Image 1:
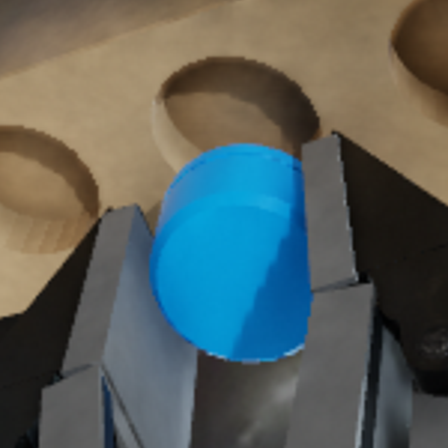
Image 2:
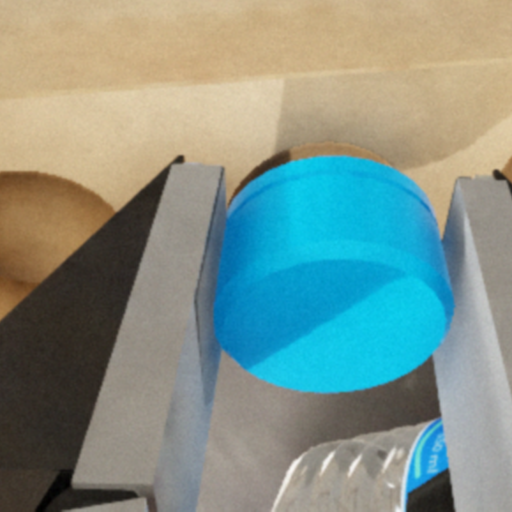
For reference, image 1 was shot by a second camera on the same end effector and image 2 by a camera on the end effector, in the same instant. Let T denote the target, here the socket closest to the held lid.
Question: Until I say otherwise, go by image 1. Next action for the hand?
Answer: Tilt the held lid's back end 2° to the left and 10° further from the camera, pivoting on its leading end. Move the held lid 5.5 mm to the left and 7.1 mm nearer to the camera. Then push it straight in.
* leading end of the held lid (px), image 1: (249, 224)
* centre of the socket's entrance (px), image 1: (235, 129)
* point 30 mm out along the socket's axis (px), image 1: (207, 257)
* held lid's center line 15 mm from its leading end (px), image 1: (243, 282)
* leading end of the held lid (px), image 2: (329, 234)
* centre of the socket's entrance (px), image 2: (318, 220)
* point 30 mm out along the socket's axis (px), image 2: (355, 374)
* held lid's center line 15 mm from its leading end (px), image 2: (334, 328)
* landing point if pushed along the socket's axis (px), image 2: (314, 176)
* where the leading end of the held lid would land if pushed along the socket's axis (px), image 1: (258, 168)
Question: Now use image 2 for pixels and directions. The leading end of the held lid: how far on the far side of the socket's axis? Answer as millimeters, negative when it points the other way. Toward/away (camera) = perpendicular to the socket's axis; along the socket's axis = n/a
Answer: -8.9
